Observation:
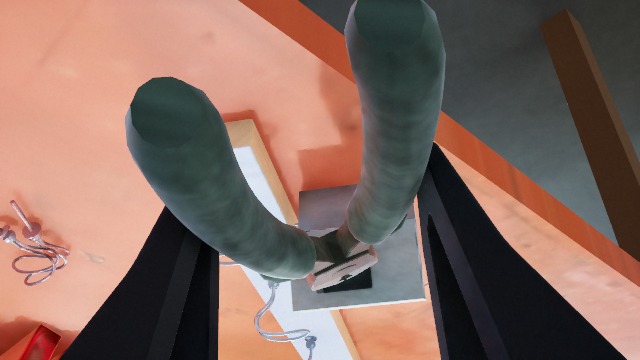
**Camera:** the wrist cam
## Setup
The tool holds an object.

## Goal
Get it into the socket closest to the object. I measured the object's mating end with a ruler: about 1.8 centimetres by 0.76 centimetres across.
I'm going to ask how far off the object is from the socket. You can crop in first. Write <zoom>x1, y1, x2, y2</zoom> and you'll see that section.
<zoom>270, 200, 400, 330</zoom>
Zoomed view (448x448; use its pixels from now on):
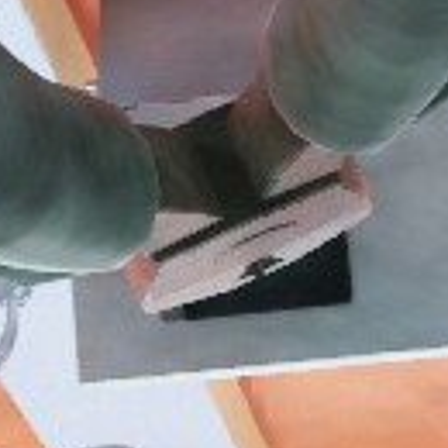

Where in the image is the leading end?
[252, 258]

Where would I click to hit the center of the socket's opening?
[250, 260]

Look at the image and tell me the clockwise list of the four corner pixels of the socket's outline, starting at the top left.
[150, 218], [342, 197], [354, 303], [159, 323]

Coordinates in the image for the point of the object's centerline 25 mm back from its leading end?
[242, 222]

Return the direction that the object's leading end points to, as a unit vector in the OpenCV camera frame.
[0.08, 0.30, 0.95]

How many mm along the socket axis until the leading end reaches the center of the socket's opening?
Can't tell exactly from nearly end-on: about 0 to 6 mm. A look from the side would settle it.

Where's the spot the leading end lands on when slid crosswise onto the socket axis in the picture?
[248, 259]

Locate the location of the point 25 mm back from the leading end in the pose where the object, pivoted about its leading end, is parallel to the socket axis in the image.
[213, 239]

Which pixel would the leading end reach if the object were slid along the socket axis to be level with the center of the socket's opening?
[254, 259]

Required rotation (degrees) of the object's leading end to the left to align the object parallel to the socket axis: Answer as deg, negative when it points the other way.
-7

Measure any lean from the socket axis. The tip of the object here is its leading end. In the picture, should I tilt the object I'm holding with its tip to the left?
No

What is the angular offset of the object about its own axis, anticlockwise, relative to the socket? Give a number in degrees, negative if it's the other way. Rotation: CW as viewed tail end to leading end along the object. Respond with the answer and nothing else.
19

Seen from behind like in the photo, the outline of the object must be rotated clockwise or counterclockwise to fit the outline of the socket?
clockwise

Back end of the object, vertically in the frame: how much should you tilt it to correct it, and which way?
4°, down

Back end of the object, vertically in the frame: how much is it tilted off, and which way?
4°, up
